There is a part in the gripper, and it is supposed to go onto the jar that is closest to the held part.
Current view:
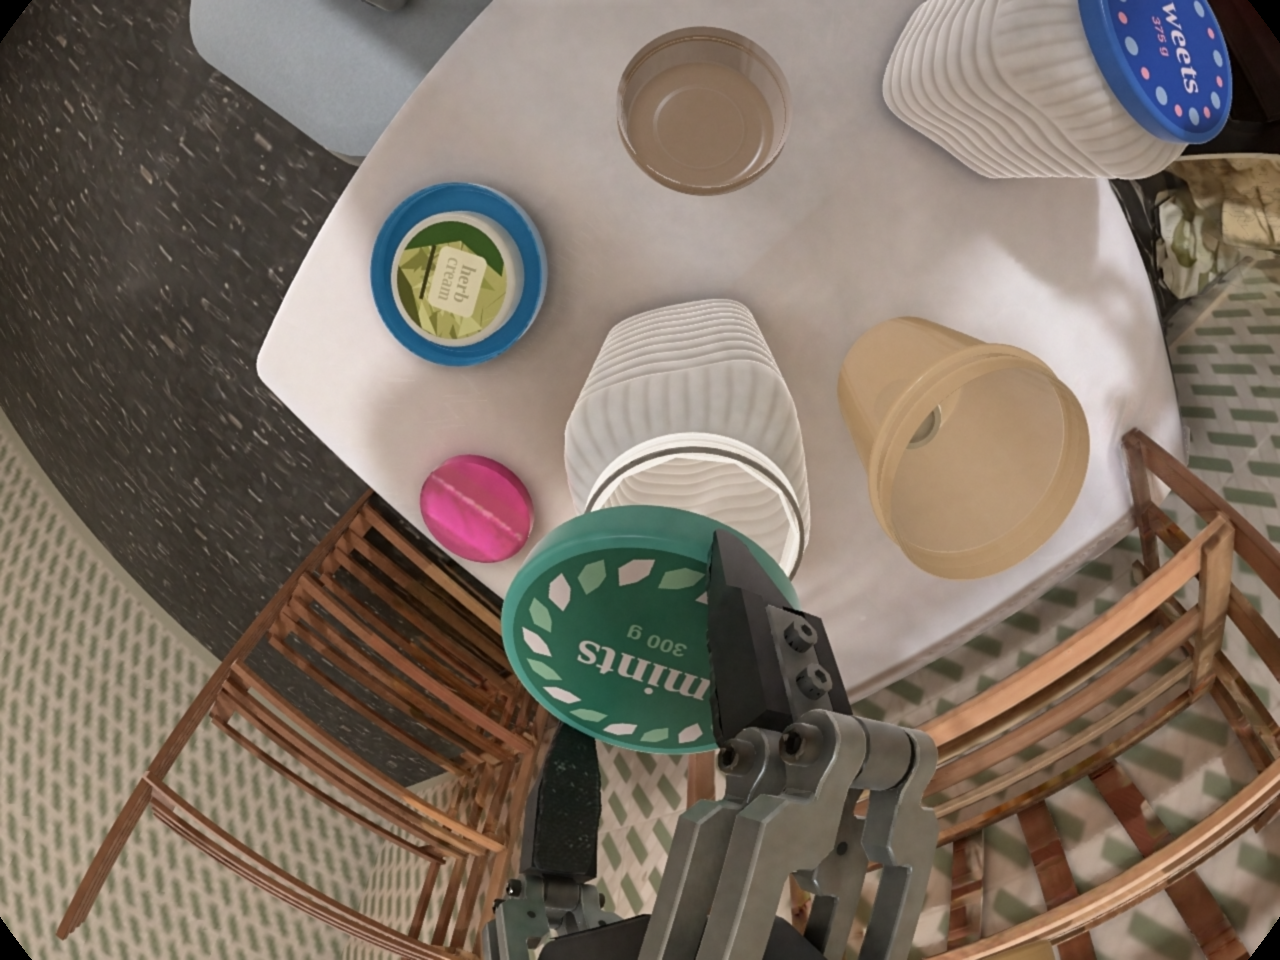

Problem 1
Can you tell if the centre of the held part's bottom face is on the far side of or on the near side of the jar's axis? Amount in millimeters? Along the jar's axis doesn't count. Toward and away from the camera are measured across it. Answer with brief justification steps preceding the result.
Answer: Leading end at x=653, y=635, jar at x=692, y=550
Gap along the axis ≈ 50.1 mm
Pushed straight on, it lands at x=662, y=538
Its miss has a component of 11.1 px to the near side
Scale that way ≈ 2.16 px/mm
Offset = 11.1 / 2.16 = 5.1 mm
So: 5.1 mm to the near side

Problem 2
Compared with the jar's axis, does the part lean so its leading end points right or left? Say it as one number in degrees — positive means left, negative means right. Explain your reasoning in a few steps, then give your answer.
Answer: Leading end at x=653, y=635
10 mm back along its center line: x=648, y=658
If it were straight, that would be at x=651, y=660
The difference has a component of 3.6 px left
At about 3.54 px/mm, that's 3.6 / 3.54 = 1.0 mm
Its rear end leans asin(1.0 / 10) = 6° that way, so its leading end points right
So: -6

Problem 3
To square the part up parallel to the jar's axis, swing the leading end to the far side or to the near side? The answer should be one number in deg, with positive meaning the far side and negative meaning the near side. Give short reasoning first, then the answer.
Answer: If it were straight, the part would be seen about 46° from end-on
It's seen about 43° from end-on
Its rear end leans 46 - 43 = 3° to the near side, so its leading end points to the far side
So: -3
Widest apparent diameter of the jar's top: 226 px
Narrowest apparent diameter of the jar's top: 182 px
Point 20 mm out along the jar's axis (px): x=692, y=585
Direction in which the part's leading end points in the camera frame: [0.18, -0.43, 0.89]
